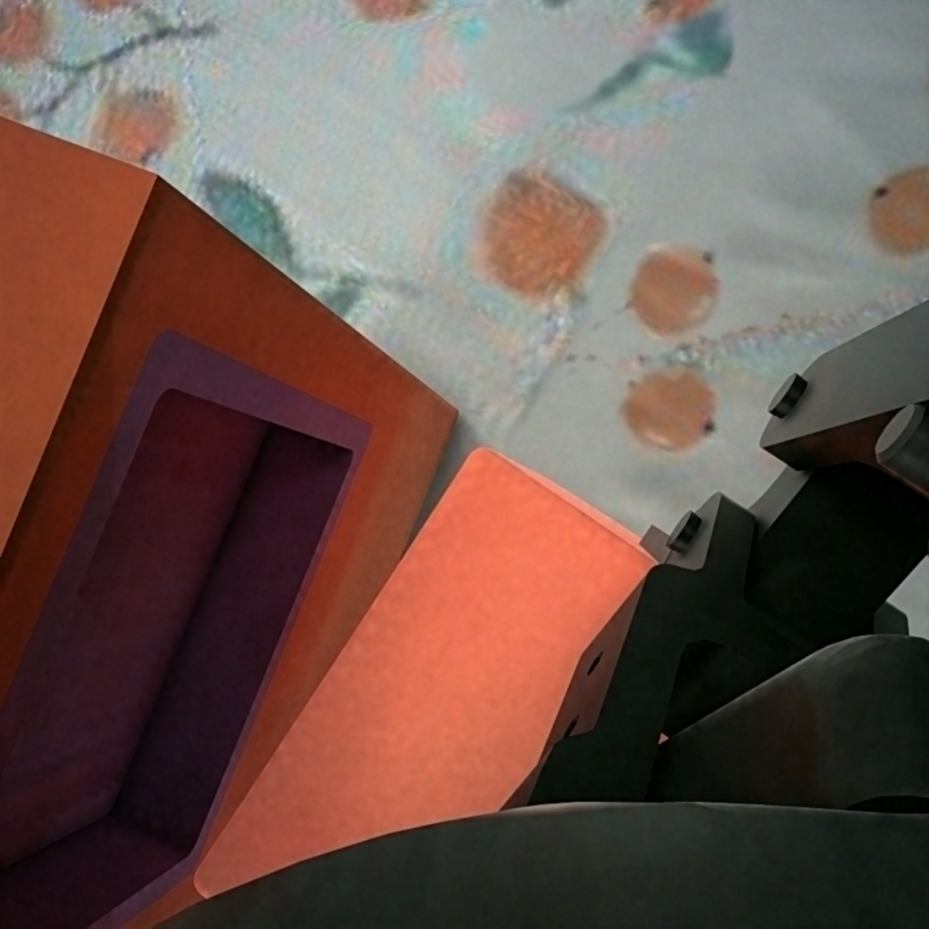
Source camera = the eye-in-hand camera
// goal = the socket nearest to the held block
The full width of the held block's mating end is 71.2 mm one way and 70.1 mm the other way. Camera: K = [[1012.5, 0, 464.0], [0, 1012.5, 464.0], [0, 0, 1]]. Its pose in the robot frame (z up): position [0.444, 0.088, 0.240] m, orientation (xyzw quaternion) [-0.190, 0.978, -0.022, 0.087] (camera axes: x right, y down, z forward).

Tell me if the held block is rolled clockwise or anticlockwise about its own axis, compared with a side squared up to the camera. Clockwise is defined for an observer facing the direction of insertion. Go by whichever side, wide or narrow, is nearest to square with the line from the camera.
anticlockwise

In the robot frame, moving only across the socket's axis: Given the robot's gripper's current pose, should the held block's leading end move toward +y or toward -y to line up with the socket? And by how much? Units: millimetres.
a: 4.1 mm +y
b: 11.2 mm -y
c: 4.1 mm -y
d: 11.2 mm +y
d

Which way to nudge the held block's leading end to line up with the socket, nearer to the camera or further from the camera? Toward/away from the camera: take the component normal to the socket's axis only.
nearer

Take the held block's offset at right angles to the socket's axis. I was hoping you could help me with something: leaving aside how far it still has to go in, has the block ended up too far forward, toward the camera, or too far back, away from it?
back

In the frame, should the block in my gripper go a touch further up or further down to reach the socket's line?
down

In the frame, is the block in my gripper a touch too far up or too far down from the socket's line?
up

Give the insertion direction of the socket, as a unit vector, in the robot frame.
[1.00, 0.00, 0.00]

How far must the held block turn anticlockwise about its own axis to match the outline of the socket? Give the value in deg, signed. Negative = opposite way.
-1

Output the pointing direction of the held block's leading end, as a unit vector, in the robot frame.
[0.98, -0.21, -0.02]

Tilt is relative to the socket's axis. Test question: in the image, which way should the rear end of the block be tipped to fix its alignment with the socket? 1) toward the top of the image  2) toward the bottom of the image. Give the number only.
1

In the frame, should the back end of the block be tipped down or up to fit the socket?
up

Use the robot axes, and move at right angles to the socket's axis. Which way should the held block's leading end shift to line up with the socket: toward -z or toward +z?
+z
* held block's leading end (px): [395, 638]
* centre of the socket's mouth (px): [180, 680]
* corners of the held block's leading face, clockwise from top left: [473, 440], [539, 472], [344, 766], [181, 883]
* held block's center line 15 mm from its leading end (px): [469, 692]
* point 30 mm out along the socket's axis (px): [378, 773]
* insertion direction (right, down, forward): [-0.91, -0.37, 0.18]
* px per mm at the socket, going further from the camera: 2.6
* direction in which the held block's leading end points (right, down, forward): [-0.81, -0.55, 0.20]
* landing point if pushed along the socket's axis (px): [291, 592]
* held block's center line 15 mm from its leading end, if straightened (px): [478, 675]
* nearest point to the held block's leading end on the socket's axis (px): [307, 739]
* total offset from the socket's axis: 34.8 mm
